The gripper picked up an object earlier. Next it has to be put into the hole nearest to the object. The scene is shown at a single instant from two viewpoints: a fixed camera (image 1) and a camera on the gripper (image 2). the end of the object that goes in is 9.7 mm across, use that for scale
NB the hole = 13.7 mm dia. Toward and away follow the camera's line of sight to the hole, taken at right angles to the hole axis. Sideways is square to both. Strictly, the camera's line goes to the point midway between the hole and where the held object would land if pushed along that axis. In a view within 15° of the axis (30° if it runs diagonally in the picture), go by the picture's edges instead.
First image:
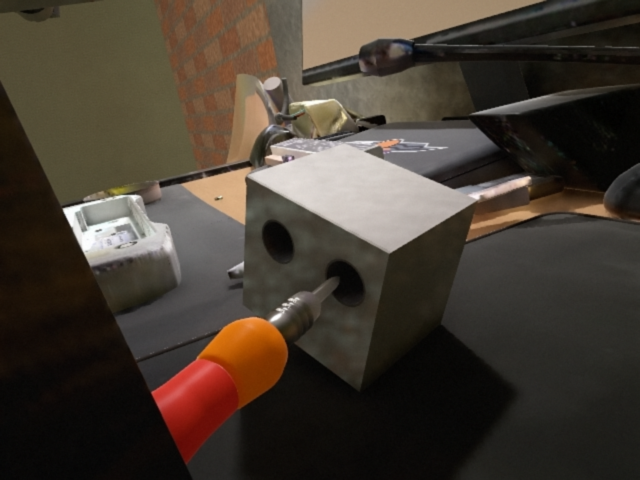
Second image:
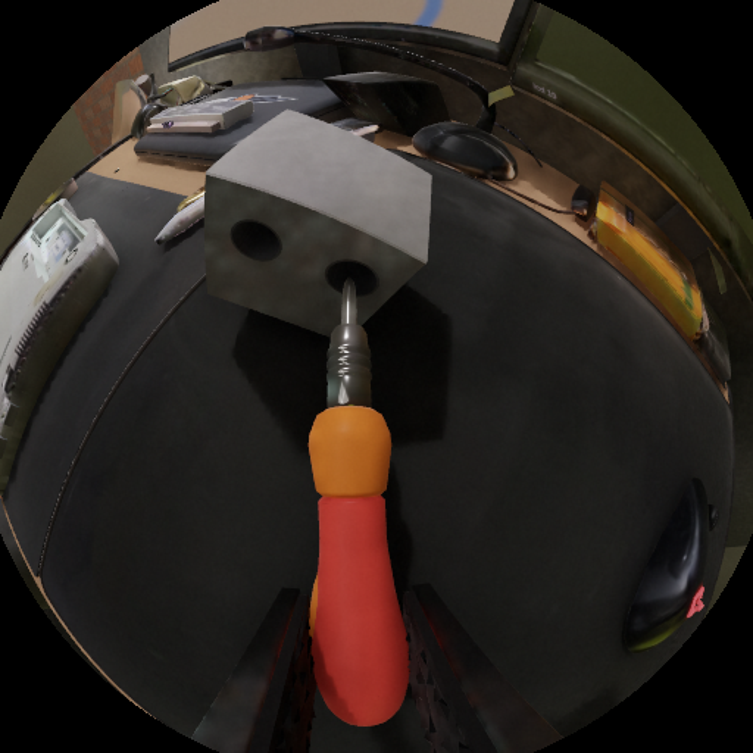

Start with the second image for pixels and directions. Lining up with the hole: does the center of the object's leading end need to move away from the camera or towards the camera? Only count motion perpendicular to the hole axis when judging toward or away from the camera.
away

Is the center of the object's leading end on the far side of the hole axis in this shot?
no

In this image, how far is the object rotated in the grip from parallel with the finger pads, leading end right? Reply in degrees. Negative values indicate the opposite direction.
0

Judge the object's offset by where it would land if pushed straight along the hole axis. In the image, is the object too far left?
Yes

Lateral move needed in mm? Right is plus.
0.7 mm

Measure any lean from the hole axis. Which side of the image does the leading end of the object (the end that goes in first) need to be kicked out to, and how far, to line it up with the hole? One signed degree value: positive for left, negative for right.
-11°

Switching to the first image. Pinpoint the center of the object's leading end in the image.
[338, 277]

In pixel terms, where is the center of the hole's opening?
[344, 283]

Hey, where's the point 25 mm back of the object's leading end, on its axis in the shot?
[290, 320]

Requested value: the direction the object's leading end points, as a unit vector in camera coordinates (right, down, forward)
[0.51, -0.36, 0.78]

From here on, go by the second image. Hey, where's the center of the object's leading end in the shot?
[349, 277]

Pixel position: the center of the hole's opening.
[351, 279]

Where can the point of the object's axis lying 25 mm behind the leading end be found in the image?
[349, 367]

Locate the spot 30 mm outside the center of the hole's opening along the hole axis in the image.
[325, 382]

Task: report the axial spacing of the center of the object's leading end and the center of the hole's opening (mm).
1.6

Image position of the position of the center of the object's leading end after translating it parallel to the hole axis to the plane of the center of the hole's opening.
[350, 273]

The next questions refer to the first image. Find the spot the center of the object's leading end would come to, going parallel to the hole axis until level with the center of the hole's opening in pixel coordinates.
[342, 275]
